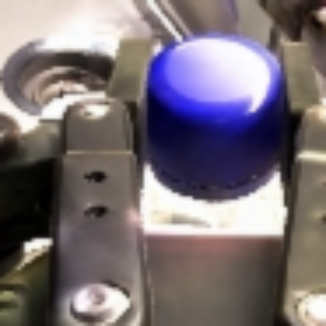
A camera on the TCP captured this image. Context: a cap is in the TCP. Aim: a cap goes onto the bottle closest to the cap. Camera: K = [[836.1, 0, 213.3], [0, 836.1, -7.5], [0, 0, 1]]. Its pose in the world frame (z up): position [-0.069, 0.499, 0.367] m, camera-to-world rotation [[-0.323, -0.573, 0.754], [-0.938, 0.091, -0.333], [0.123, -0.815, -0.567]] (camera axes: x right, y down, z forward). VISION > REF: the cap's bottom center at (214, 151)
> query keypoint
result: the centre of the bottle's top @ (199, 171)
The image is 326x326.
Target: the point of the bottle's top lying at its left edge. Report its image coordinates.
(147, 162)
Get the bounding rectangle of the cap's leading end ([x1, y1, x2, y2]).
[146, 105, 282, 203]
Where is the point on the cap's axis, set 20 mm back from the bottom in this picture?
(213, 82)
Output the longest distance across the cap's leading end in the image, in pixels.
136 px
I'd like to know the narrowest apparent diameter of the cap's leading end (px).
97 px
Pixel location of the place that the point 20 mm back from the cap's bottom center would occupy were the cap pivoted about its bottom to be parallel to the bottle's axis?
(226, 84)
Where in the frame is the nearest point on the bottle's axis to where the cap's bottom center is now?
(205, 137)
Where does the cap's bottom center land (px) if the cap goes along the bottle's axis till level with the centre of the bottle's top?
(208, 186)
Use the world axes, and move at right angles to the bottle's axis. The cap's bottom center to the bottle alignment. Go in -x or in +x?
+x
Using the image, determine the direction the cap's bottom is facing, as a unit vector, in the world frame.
[-0.06, -0.12, -0.99]
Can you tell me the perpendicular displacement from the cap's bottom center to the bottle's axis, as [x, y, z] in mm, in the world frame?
[4.6, 0.6, 0.0]
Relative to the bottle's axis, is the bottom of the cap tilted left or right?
Right
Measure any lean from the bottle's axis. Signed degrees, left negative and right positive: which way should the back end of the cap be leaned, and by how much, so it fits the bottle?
+8°
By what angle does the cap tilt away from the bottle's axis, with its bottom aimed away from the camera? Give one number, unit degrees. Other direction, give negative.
0
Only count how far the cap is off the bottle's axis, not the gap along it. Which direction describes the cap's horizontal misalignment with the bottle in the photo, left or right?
Right
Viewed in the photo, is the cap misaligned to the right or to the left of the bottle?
Right
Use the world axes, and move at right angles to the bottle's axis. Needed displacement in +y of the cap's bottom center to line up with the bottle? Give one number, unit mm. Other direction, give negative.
0.6
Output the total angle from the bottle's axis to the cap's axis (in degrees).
8°
